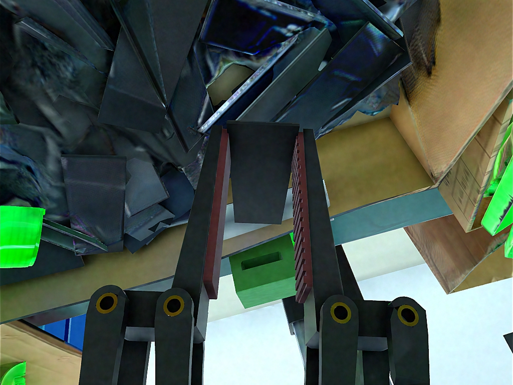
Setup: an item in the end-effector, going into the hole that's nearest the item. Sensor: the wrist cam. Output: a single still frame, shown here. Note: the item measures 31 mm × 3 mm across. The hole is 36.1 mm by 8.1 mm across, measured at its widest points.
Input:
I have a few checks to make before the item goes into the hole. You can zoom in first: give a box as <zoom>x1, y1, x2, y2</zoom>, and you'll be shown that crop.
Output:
<zoom>90, 90, 340, 340</zoom>
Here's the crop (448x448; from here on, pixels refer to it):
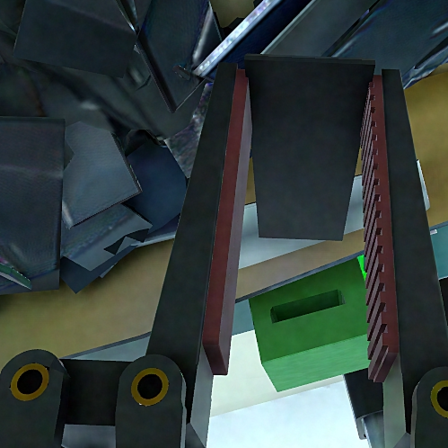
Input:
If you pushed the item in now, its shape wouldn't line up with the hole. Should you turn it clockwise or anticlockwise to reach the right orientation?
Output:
Turn it anticlockwise.
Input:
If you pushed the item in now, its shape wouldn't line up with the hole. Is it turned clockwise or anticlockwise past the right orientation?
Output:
It's turned clockwise past it.
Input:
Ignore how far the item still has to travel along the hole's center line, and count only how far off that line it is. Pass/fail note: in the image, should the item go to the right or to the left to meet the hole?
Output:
To the left
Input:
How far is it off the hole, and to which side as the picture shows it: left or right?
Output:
4 mm to the right
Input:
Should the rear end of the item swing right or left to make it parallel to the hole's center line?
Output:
left
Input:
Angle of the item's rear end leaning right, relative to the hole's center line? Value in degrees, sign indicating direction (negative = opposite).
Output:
6.9
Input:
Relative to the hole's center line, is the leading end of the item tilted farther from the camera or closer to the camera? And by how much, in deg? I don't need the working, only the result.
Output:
2.2° farther
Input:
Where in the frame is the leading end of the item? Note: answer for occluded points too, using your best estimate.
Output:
[300, 235]
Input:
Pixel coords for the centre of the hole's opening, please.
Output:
[307, 305]
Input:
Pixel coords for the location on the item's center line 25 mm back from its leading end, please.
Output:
[302, 202]
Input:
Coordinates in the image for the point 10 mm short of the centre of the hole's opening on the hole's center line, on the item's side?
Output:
[305, 297]
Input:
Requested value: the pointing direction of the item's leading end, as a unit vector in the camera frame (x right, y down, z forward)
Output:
[-0.02, 0.53, 0.85]
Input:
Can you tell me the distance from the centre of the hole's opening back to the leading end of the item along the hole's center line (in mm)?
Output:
70
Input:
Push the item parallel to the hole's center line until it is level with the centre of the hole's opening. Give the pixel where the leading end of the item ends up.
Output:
[315, 304]
